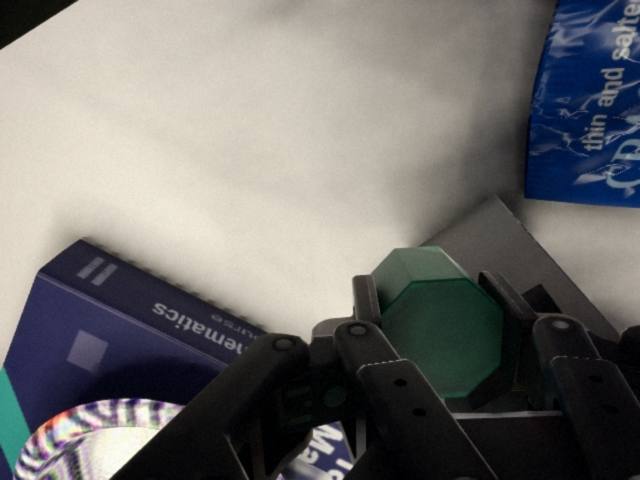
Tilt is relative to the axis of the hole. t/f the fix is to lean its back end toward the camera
true

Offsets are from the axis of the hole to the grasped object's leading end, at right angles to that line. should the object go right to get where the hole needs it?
yes

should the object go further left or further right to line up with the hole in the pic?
further right

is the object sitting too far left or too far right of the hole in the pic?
too far left

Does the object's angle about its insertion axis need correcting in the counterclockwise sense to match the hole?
No.

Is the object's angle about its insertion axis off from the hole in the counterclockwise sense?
Yes.

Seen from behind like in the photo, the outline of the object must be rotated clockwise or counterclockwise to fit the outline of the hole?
clockwise

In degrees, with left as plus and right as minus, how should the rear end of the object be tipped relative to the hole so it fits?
-10°

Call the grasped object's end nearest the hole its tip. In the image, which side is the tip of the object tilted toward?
Right

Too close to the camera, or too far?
Too close.

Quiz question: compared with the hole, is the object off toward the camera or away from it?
Toward it

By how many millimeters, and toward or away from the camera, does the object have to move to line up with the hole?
3.7 mm away from the camera.
